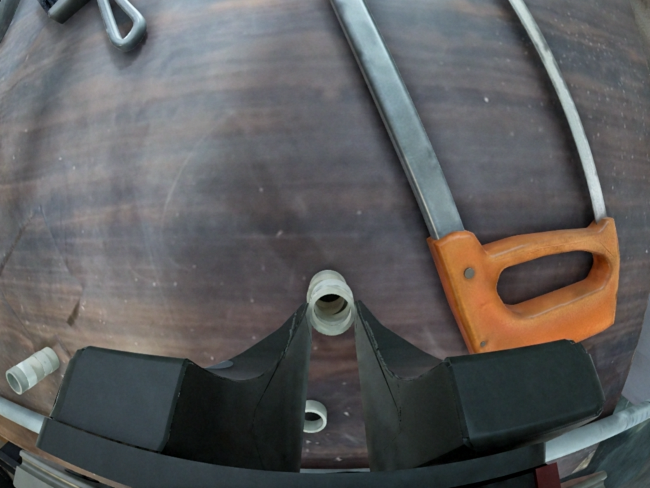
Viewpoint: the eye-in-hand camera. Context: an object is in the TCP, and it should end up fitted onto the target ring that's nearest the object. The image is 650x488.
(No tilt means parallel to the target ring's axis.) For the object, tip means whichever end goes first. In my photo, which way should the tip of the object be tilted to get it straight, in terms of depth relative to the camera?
Toward the camera
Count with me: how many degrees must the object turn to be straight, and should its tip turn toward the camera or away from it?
9 degrees, toward the camera.
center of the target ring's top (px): (331, 305)
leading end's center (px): (332, 308)
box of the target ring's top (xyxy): [309, 284, 354, 325]
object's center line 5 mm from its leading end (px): (331, 310)
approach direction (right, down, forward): [0.02, -0.17, 0.99]
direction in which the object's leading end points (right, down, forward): [0.04, -0.02, 1.00]
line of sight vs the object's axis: 12°
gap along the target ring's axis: 2 mm
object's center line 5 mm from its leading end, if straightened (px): (332, 312)
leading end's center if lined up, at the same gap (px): (331, 307)
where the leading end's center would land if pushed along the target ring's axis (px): (332, 306)
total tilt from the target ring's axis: 9°
